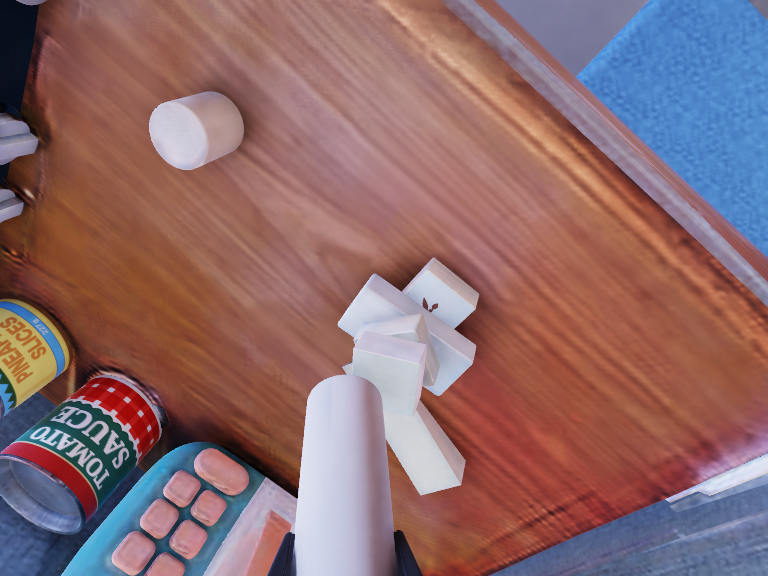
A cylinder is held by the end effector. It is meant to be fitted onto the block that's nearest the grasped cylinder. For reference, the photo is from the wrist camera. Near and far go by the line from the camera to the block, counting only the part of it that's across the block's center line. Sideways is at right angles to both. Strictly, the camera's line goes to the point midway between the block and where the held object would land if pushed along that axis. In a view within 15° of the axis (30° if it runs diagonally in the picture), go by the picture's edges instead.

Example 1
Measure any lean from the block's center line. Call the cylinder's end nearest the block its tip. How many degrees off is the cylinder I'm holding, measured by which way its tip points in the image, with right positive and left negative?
-20°

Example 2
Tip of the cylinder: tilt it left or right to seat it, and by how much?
Right by 20°

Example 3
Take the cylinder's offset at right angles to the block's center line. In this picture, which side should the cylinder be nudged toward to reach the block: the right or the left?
It should be nudged toward the right.
